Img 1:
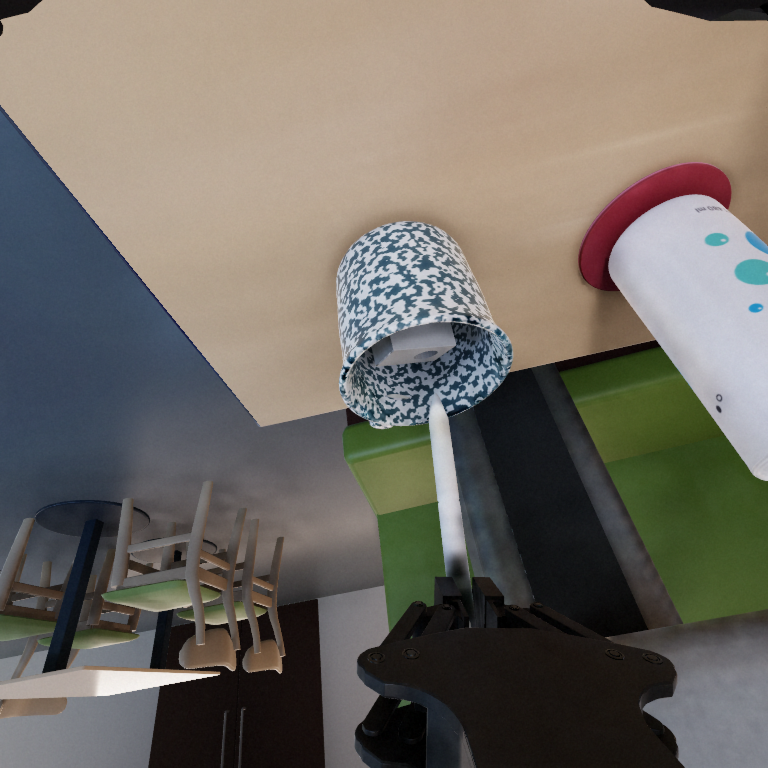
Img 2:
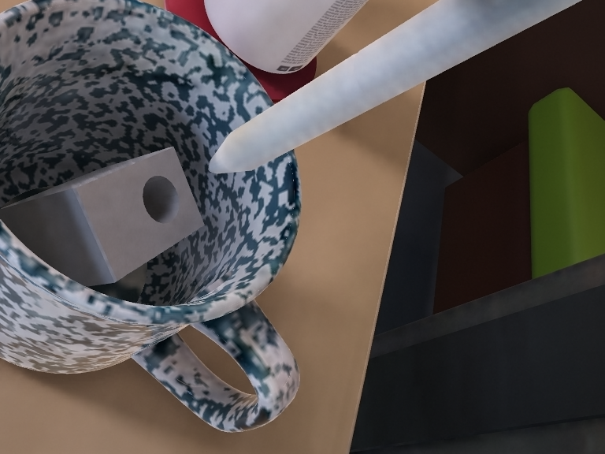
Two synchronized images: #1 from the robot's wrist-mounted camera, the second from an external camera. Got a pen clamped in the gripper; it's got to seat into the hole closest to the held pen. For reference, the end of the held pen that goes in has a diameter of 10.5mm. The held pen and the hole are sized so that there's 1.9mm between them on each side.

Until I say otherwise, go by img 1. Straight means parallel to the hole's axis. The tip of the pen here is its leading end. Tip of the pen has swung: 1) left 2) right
2

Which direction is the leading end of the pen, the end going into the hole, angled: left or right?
right

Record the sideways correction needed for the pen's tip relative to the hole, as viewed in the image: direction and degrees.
Left, 6°

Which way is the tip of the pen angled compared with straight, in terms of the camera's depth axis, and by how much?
Away from the camera, 16°

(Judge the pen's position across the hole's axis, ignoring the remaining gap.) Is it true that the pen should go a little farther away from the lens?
Yes

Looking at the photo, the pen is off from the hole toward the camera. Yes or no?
Yes

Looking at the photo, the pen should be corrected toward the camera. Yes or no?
No
